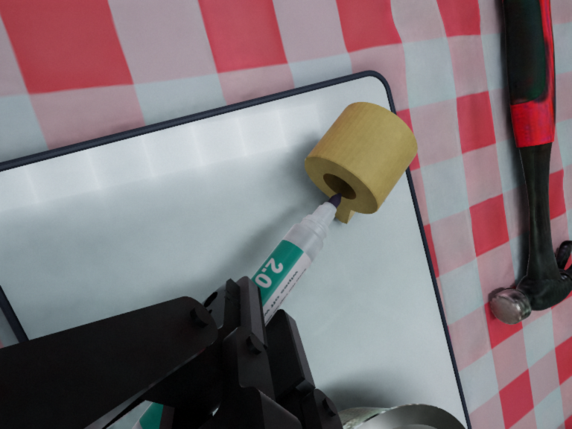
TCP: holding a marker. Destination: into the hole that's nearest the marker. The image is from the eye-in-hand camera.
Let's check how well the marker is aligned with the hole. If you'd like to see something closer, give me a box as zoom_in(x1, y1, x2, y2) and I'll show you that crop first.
zoom_in(210, 140, 390, 320)
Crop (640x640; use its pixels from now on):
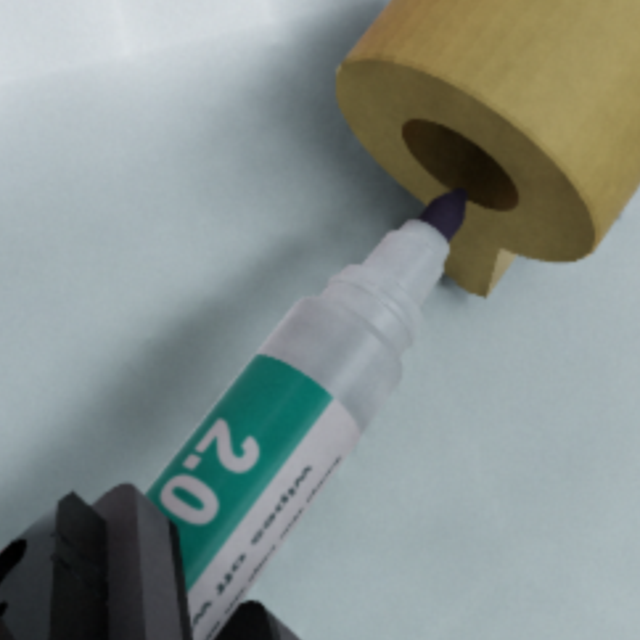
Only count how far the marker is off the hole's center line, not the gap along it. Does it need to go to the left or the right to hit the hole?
left
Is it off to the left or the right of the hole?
right
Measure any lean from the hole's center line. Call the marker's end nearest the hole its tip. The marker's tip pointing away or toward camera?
away
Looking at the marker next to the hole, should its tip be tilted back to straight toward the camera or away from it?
Its tip should be tilted back toward the camera.
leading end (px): (463, 190)
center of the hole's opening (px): (459, 166)
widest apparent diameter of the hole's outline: 139 px
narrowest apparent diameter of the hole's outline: 52 px
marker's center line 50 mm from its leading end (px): (235, 489)
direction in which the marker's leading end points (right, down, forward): [0.59, -0.72, 0.36]
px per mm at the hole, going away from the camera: 2.8
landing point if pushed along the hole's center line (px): (473, 177)
